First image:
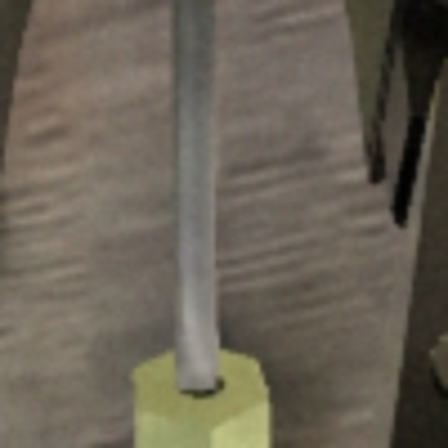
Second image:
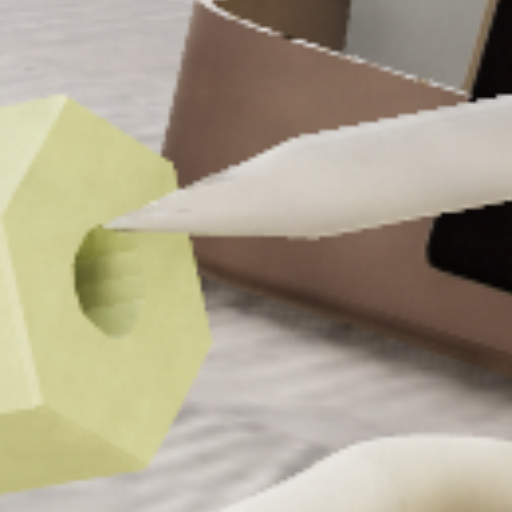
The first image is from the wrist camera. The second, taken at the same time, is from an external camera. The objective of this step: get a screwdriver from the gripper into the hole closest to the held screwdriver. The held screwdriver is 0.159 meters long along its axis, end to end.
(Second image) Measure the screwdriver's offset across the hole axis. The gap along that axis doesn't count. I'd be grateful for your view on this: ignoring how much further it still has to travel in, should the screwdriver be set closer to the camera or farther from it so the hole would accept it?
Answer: closer

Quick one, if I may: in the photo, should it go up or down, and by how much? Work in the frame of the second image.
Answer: Down, 3 mm
